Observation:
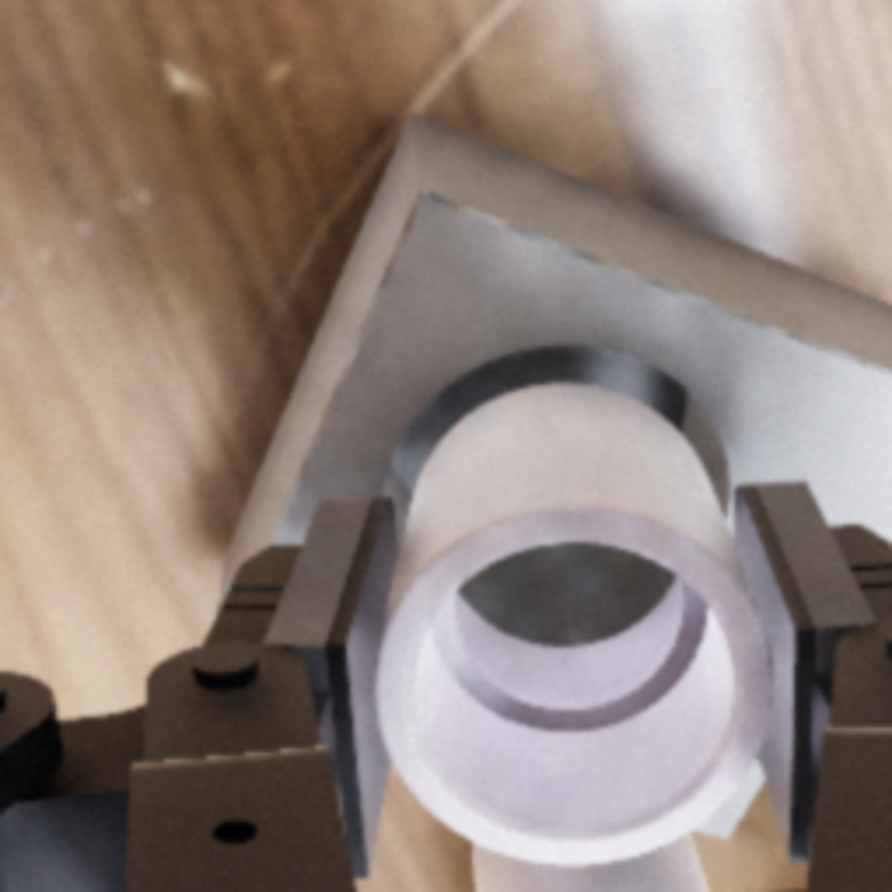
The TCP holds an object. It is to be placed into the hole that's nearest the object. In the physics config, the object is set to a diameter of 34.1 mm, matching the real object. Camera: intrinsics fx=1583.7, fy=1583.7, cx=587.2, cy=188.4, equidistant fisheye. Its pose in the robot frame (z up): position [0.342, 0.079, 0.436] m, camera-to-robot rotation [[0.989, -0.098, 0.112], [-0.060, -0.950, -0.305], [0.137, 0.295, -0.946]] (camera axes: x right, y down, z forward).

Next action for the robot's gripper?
Swing the object's tail end 3° to the right and 12° further from the camera, pivoting on its leading end. Then push it straight in.
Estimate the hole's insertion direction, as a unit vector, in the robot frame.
[0.00, 0.00, -1.00]
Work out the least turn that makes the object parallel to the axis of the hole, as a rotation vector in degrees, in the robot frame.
[11, 5, 0]
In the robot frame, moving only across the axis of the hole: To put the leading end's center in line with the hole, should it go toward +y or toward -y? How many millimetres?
0.1 mm +y
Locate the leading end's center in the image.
(563, 530)
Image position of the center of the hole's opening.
(558, 506)
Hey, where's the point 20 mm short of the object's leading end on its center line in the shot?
(567, 595)
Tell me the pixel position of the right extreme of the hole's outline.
(727, 462)
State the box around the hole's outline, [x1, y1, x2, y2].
[384, 346, 730, 650]
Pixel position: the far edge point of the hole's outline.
(594, 645)
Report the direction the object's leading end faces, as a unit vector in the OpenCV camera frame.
[-0.04, -0.11, 0.99]
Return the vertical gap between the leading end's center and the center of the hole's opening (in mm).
5.5
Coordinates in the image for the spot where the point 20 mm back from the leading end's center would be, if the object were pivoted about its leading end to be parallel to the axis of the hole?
(588, 628)
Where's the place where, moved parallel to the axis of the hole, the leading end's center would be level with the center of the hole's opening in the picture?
(557, 506)
